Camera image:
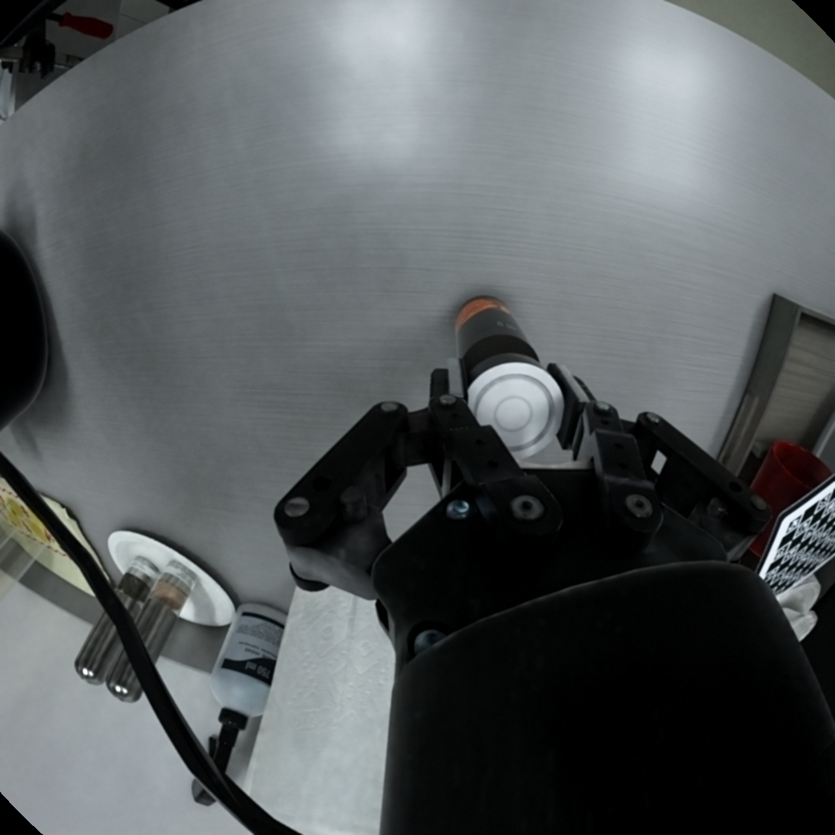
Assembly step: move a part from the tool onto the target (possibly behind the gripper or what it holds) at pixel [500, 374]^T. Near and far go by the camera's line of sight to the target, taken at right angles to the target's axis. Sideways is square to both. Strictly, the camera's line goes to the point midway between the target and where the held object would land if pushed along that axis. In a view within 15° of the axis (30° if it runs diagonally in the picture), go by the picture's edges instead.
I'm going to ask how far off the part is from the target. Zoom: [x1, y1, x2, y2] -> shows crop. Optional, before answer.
[410, 270, 600, 460]
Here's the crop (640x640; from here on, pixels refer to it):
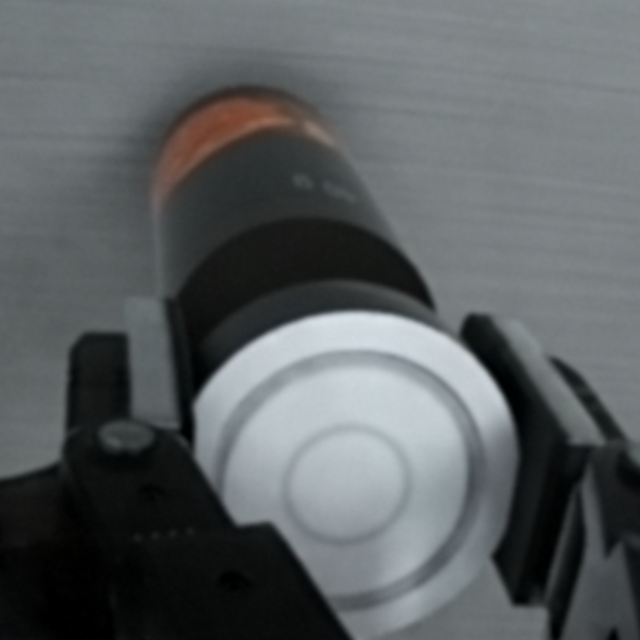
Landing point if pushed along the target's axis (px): (298, 335)
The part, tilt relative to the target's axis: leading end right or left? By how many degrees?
3° left
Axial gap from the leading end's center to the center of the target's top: 32.1 mm
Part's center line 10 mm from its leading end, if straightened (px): (341, 484)
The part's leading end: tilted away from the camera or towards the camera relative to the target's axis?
Away
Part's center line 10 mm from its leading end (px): (343, 476)
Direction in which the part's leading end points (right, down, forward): [0.05, -0.42, 0.90]
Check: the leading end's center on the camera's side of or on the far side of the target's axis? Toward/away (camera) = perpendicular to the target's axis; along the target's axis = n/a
Camera's side
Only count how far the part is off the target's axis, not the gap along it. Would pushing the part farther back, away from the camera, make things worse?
No
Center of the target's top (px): (303, 350)
